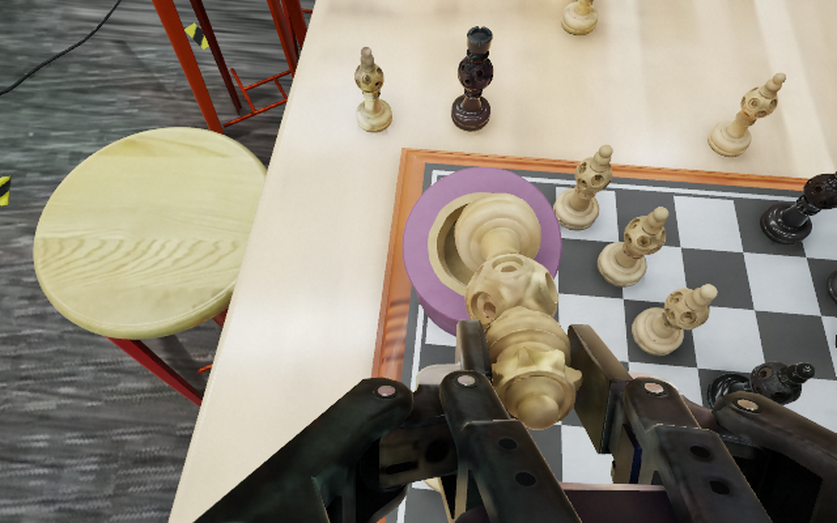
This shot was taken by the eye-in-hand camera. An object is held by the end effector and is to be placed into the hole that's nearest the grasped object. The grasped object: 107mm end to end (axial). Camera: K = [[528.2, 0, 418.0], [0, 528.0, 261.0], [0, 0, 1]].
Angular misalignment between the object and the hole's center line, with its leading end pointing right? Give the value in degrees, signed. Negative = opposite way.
-9
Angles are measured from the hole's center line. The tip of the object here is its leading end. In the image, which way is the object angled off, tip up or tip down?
Tip up
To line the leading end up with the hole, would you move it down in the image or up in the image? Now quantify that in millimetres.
Down, 4 mm
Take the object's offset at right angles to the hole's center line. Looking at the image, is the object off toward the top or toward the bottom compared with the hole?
It's off toward the top of the image.
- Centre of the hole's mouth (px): (479, 245)
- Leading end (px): (496, 232)
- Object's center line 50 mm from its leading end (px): (515, 295)
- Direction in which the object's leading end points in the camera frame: [0.00, -0.49, 0.87]
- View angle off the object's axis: 27 deg
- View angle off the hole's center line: 6 deg
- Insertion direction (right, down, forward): [0.18, 0.05, 0.98]
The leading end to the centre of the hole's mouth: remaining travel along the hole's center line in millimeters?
Can't tell exactly when looking along the axis: roughly 12 to 38 mm. A look from the side would help.
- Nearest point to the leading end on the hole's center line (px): (476, 241)
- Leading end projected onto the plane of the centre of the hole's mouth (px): (498, 237)
